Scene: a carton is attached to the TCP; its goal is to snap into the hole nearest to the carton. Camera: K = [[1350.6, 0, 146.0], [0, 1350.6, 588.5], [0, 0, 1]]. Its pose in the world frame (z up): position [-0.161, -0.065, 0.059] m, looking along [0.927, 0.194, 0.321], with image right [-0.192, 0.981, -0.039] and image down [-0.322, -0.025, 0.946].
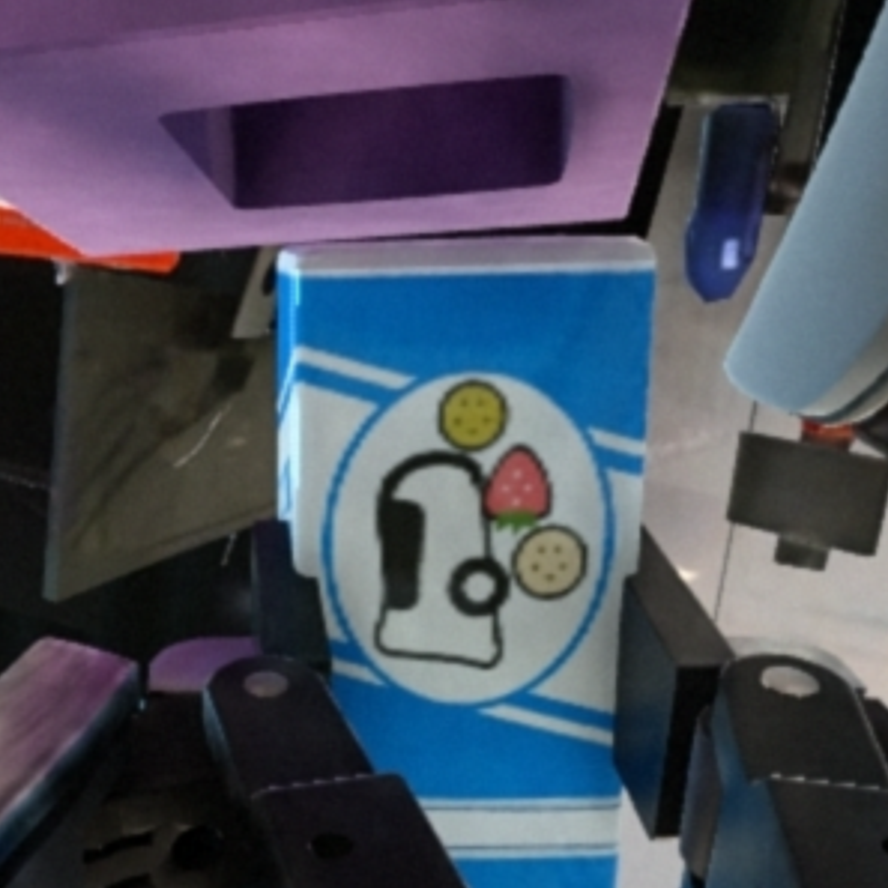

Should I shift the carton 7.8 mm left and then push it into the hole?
No. Swing the carton's tail end 13° towards the camera, pivoting on its leading end. Turn it 13° counterclockwise, as seen from its tail end. Then make that move, and guide it straight in.
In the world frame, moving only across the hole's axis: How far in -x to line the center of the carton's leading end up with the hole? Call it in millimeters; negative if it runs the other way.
-3.1
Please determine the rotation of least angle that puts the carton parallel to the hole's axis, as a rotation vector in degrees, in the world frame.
[4, -13, 1]
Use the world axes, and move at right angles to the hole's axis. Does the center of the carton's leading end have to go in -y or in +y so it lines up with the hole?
-y
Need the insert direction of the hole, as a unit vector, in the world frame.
[0.30, 0.01, -0.95]
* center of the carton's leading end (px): [446, 241]
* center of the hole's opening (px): [378, 152]
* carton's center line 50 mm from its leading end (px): [436, 643]
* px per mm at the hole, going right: 8.5
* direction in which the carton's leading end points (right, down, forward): [-0.03, -0.97, -0.26]
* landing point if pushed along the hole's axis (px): [446, 147]
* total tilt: 13°
